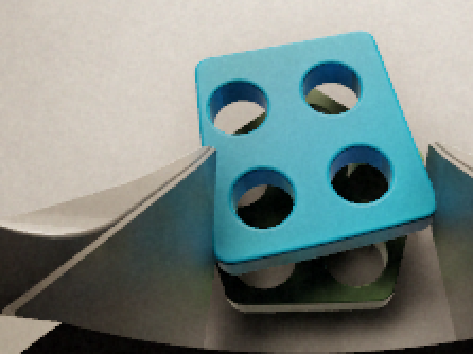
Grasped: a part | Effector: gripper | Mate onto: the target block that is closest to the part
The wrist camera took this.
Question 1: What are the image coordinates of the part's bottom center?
[303, 153]
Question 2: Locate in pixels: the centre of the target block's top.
[307, 198]
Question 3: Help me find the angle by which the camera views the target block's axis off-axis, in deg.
19.7 deg
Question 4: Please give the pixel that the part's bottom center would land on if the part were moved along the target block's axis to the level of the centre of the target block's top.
[304, 164]
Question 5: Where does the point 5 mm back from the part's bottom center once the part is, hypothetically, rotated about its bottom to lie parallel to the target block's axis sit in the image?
[303, 144]
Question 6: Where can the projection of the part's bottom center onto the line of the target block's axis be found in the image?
[307, 189]
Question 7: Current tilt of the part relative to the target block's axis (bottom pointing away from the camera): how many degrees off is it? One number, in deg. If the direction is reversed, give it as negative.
-0.6
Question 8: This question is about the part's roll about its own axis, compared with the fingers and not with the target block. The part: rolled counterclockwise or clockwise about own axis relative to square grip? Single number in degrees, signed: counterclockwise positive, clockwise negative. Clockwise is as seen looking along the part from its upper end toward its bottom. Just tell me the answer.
12.8
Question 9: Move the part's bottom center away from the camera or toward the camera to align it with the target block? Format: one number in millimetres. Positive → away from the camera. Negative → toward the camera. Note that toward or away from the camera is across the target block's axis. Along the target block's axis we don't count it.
-7.9
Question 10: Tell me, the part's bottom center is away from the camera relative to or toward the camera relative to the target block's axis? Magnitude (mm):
away, 7.9 mm
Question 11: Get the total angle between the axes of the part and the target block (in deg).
0.9 deg
